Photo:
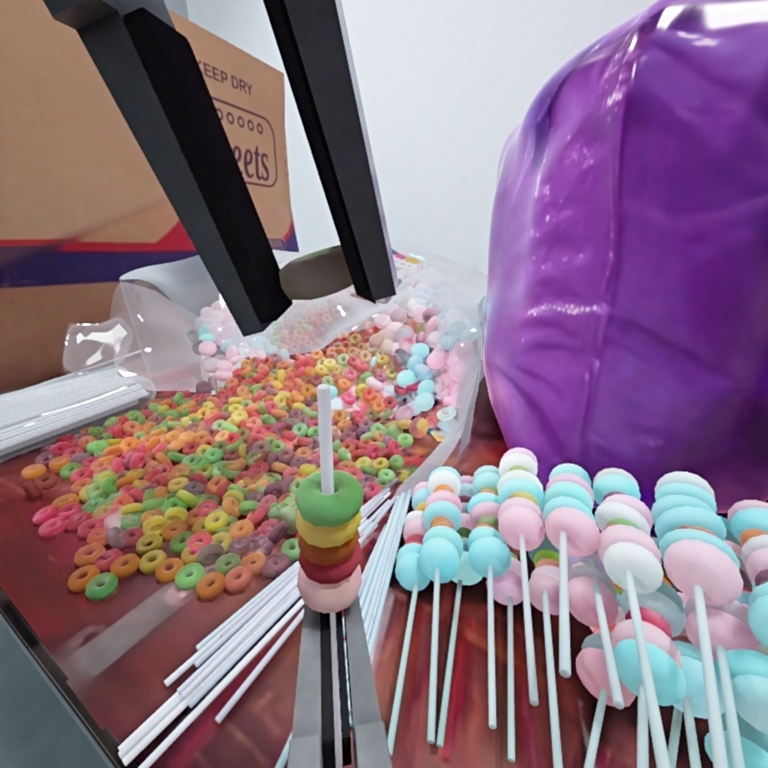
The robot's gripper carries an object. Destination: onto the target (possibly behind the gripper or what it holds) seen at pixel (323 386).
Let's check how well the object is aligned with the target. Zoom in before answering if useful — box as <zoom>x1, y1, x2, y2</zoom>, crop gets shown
<zoom>220, 230, 430, 440</zoom>
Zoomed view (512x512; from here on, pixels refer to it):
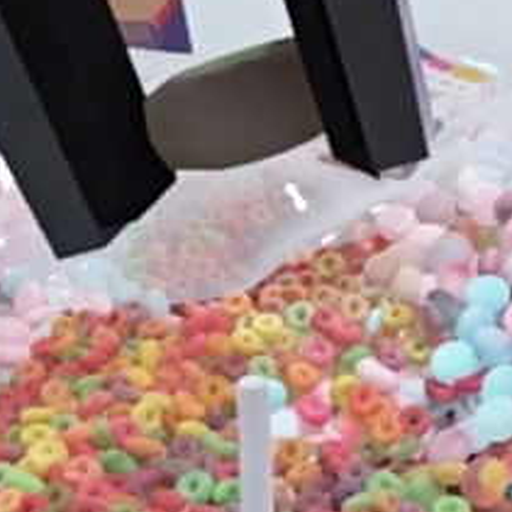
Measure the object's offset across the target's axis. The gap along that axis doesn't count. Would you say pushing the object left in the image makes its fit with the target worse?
No
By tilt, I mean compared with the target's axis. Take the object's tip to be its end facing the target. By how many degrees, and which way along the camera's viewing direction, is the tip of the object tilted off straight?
2° away from the camera
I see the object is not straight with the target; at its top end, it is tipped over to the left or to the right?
It is tipped to the left.
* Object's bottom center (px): [265, 146]
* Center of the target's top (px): [252, 381]
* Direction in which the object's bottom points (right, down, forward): [0.28, 0.86, 0.44]
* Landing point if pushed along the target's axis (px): [275, 380]
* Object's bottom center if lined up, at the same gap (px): [239, 146]
